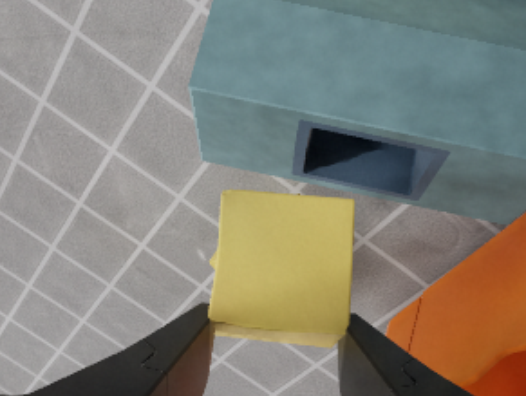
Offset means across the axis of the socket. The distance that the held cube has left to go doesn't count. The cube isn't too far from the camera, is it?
No, it isn't.
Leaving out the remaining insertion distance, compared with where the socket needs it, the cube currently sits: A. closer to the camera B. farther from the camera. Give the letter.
A
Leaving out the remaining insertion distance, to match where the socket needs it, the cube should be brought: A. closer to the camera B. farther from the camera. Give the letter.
B
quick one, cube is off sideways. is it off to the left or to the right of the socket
to the left
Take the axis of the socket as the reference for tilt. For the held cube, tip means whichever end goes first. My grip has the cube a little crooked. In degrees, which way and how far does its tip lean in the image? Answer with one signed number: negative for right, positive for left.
8.4°
